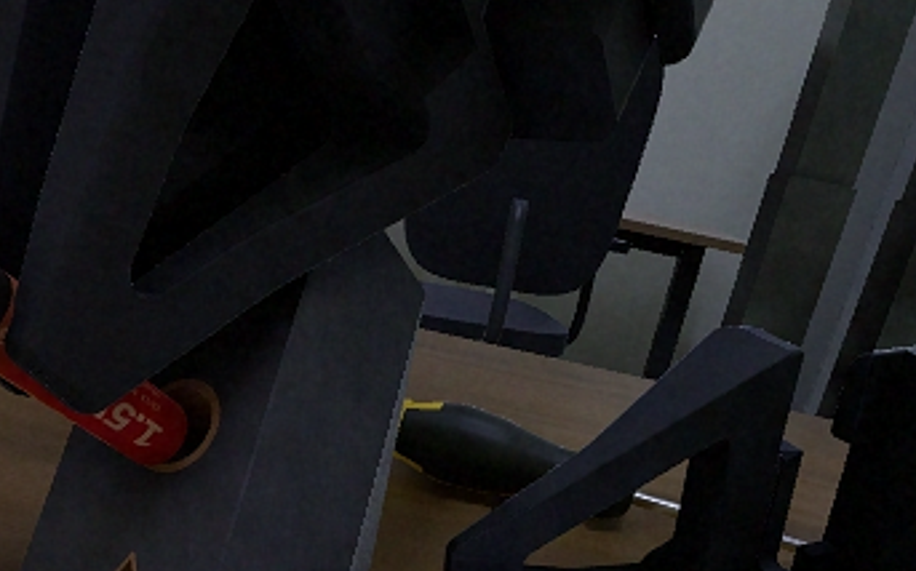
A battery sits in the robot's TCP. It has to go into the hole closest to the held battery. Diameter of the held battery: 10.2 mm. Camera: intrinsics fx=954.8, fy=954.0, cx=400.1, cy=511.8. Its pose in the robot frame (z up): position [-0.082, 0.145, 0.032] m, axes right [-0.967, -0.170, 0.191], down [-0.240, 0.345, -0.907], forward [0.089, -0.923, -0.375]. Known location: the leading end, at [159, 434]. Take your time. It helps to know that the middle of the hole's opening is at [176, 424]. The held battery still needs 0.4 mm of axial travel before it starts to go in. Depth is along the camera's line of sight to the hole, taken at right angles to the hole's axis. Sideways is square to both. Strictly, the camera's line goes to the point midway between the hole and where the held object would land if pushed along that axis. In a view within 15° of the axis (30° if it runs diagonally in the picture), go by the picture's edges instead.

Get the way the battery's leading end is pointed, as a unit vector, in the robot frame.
[-0.37, -0.74, -0.56]

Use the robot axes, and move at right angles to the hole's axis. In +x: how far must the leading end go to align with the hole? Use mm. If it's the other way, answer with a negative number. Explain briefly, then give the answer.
Move down in the image ≈ -2.5 mm, along [0.35, 0.44, -0.83]
Move away from the camera ≈ -1.1 mm, along [0.86, -0.50, 0.09]
x: -2.5 × 0.35 + -1.1 × 0.86 = -1.8 mm
=> -1.8

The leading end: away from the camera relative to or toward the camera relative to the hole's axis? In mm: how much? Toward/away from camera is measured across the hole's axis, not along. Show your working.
Leading end at [159, 434], hole at [176, 424]
Gap along the axis ≈ 0.4 mm
Pushed straight in, it lands at [160, 435]
Its miss has a component of 5.7 px away from the camera
Scale that way ≈ 5.15 px/mm
Offset = 5.7 / 5.15 = 1.1 mm
=> away, 1.1 mm

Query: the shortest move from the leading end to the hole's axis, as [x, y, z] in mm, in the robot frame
[-1.8, -0.6, 2.0]
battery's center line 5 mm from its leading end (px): [138, 419]
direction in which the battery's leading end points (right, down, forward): [0.37, 0.34, 0.86]
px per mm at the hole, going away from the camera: 5.2
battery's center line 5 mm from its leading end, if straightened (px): [137, 420]
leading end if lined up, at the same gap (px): [174, 423]
